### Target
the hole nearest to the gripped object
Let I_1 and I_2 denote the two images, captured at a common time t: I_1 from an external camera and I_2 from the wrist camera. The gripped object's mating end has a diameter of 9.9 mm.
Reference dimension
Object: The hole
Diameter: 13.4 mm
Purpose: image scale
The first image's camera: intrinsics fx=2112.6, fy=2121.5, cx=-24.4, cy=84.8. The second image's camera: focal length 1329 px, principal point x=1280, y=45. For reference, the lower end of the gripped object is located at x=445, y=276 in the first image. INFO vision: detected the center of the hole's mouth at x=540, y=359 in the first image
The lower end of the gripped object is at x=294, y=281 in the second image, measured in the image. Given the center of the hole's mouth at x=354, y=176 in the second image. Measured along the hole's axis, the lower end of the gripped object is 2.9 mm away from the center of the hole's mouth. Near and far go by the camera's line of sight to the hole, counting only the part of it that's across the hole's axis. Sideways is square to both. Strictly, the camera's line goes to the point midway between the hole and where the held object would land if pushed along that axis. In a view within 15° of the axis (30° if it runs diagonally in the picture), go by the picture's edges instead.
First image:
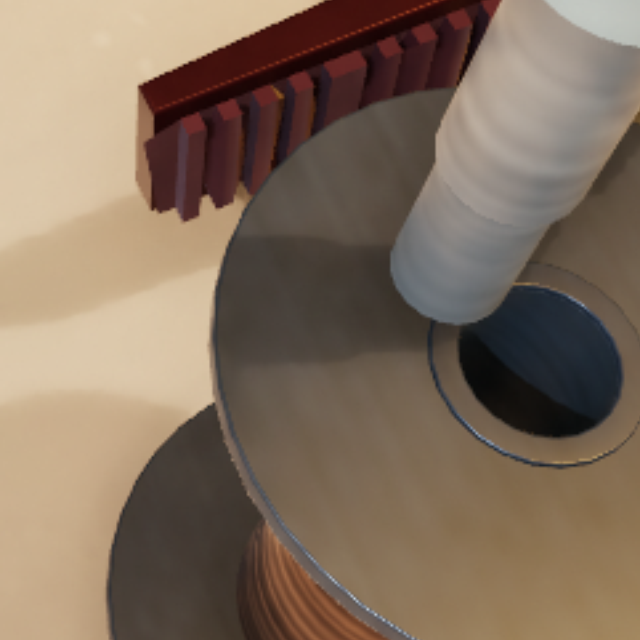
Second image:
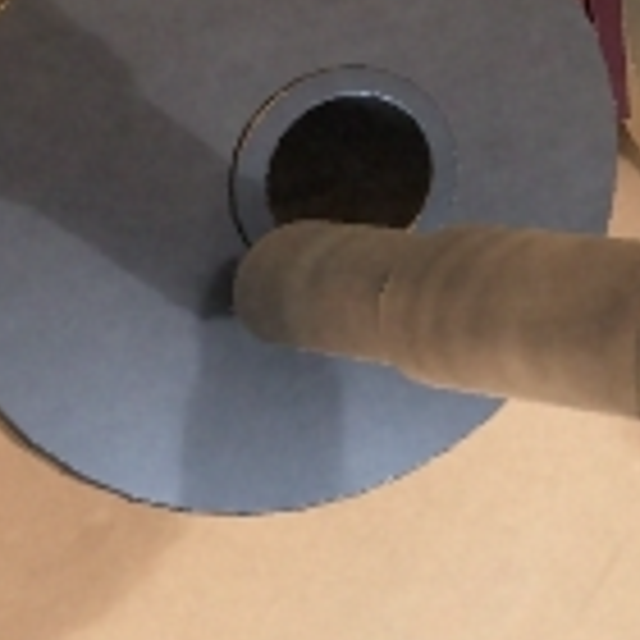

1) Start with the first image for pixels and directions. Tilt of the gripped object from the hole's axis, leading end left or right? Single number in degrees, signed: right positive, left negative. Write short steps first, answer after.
Leading end at x=445, y=276
30 mm back along its center line: x=557, y=79
If it were straight, that would be at x=560, y=82
The difference has a component of 5.0 px left
At about 14.22 px/mm, that's 5.0 / 14.22 = 0.4 mm
Its tail end leans asin(0.4 / 30) = 1° that way, so its leading end points right
Final answer: 1
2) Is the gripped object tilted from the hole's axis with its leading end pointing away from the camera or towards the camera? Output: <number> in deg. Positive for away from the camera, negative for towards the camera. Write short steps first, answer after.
If it were straight, the gripped object would be seen about 33° from end-on
It's seen about 33° from end-on
Its tail end leans 33 - 33 = 0°
Final answer: 0
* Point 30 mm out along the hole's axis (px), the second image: x=616, y=194
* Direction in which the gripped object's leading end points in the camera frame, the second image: [-0.92, -0.02, 0.38]
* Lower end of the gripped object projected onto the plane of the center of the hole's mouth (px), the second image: x=270, y=279
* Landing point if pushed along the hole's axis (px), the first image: x=435, y=292
